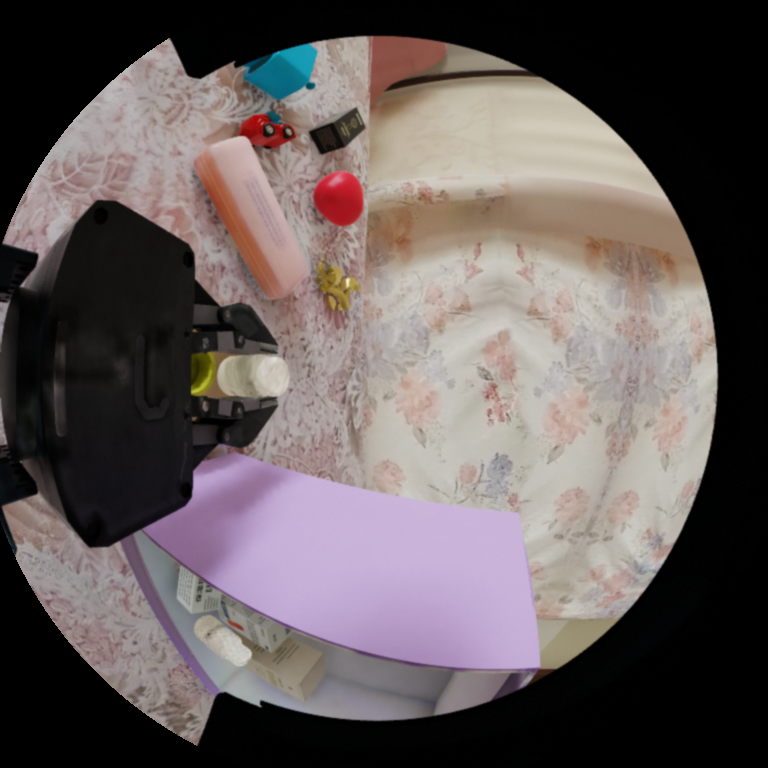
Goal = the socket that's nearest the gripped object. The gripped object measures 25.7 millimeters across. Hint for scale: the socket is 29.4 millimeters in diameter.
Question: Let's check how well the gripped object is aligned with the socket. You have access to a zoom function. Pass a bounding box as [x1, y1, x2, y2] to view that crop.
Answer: [110, 250, 290, 430]
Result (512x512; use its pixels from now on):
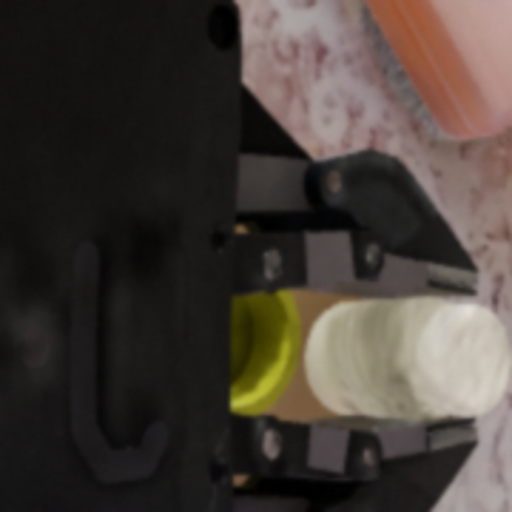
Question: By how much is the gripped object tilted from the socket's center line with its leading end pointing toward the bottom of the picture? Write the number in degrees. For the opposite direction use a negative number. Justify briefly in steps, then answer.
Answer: Leading end at (347, 358)
30 mm back along its center line: (430, 359)
If it were straight, that would be at (431, 369)
The difference has a component of 9.7 px toward the top of the picture
At about 4.91 px/mm, that's 9.7 / 4.91 = 2.0 mm
Its rear end leans asin(2.0 / 30) = 4° that way, so its leading end points toward the bottom of the picture
Final answer: +4
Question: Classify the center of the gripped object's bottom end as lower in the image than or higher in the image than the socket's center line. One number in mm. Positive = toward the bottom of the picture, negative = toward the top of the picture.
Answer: +0.9
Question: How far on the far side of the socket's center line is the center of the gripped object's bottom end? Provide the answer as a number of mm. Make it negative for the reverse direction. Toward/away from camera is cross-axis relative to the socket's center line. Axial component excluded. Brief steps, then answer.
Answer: Leading end at (347, 358), socket at (237, 340)
Gap along the axis ≈ 13.2 mm
Pushed straight in, it lands at (316, 354)
Its miss has a component of 80.1 px to the far side
Scale that way ≈ 3.48 px/mm
Offset = 80.1 / 3.48 = 23.0 mm
Final answer: +23.0
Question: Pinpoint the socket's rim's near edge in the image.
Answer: (181, 332)
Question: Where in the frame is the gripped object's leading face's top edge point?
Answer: (352, 303)
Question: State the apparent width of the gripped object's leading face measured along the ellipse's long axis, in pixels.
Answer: 113
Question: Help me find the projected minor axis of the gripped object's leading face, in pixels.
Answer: 87
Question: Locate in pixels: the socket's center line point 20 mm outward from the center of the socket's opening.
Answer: (281, 345)
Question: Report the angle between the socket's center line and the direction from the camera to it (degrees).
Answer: 28
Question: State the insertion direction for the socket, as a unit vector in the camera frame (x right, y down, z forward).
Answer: [-0.92, -0.09, 0.39]
